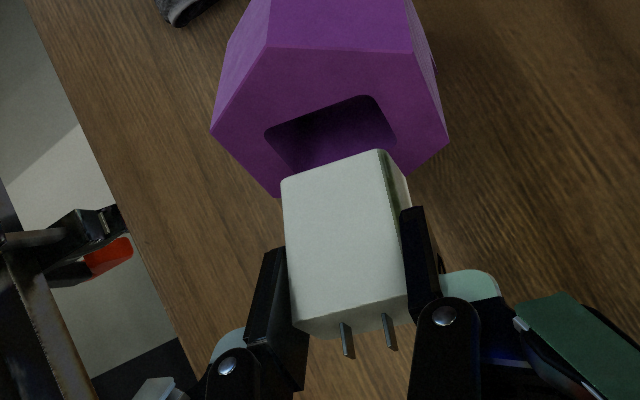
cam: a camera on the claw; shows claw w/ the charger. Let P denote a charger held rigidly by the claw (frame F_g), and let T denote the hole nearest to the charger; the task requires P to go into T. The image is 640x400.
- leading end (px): (343, 180)
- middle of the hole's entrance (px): (330, 138)
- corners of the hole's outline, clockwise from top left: (258, 131), (370, 89), (400, 145), (298, 178)
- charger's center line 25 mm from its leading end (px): (353, 246)
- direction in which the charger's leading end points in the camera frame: [-0.10, -0.83, 0.55]
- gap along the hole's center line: 20.1 mm
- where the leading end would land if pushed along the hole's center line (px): (341, 137)

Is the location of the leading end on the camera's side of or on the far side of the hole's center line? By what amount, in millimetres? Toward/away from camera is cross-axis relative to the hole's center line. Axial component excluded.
0.6 mm to the camera's side

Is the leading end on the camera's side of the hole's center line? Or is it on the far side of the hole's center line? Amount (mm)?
0.6 mm to the camera's side

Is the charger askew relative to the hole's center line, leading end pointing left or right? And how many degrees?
6° left

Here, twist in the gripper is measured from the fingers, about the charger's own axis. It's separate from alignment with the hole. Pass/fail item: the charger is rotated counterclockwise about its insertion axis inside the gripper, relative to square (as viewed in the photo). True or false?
True

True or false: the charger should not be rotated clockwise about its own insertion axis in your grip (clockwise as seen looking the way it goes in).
False

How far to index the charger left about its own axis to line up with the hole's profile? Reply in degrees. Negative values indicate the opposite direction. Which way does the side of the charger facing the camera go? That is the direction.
+1

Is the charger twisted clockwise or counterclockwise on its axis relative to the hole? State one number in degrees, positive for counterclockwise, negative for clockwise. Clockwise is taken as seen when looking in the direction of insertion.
-1

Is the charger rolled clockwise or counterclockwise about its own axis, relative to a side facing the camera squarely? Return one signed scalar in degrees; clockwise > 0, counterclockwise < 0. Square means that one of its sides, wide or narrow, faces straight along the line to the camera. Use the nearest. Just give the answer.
-18

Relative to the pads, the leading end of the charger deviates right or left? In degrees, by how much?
0°

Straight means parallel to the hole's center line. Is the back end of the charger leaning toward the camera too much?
No
